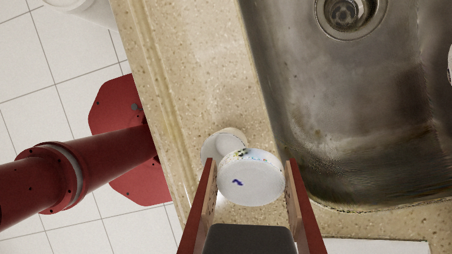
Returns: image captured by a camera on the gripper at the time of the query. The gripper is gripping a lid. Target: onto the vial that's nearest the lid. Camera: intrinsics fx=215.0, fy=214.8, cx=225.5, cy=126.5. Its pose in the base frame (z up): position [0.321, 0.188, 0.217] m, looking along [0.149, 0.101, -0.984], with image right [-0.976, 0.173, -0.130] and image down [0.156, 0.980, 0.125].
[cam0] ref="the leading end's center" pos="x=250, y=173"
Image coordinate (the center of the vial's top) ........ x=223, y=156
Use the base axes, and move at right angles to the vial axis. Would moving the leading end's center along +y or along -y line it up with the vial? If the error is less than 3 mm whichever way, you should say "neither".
-y
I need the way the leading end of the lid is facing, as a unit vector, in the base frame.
[-0.05, -0.43, -0.90]
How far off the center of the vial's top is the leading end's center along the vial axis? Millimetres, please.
Hard to tell from this far: roughly 24 to 43 mm. A closer look would settle it.
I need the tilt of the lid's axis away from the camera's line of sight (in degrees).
45 deg
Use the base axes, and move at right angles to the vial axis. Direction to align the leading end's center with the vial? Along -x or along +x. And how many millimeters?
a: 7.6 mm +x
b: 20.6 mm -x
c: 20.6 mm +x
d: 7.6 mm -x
c
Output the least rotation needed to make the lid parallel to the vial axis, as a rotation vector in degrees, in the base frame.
[25, -3, 0]
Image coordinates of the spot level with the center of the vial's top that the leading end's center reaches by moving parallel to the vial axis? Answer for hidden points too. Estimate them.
x=251, y=160
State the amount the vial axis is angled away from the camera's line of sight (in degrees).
17 deg
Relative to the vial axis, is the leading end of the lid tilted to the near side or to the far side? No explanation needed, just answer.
Near side
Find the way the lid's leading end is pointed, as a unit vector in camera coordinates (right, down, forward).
[0.09, -0.54, 0.84]
